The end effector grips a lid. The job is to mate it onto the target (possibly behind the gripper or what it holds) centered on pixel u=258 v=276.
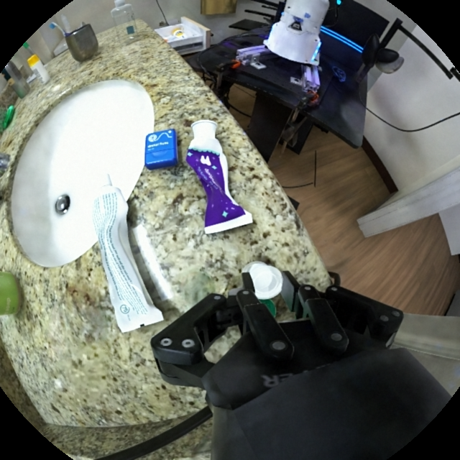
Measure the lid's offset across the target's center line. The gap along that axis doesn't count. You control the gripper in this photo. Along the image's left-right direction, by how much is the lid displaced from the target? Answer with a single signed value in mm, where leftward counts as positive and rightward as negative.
-1.7 mm
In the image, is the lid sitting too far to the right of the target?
Yes
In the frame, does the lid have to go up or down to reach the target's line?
It has to go up in the frame.
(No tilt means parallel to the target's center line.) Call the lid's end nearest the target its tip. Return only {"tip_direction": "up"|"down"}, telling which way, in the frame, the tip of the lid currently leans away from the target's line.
{"tip_direction": "up"}
